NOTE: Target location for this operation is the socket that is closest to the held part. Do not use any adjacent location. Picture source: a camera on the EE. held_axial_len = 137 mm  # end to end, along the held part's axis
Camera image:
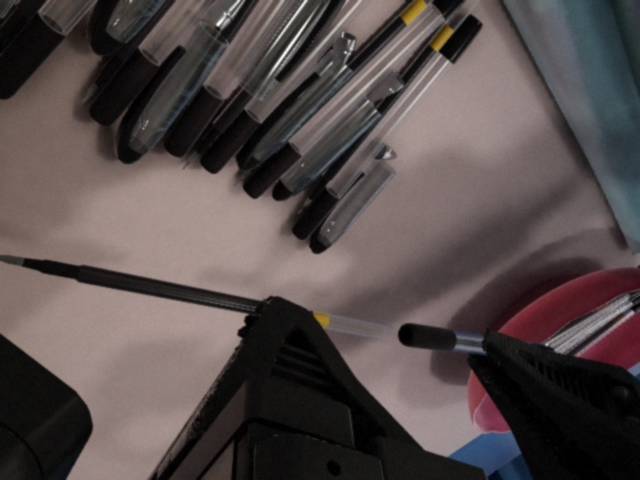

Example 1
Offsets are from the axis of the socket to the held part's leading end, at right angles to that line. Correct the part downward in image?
No

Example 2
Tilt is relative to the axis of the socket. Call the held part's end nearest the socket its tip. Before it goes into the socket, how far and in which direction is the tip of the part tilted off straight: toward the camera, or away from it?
5° toward the camera
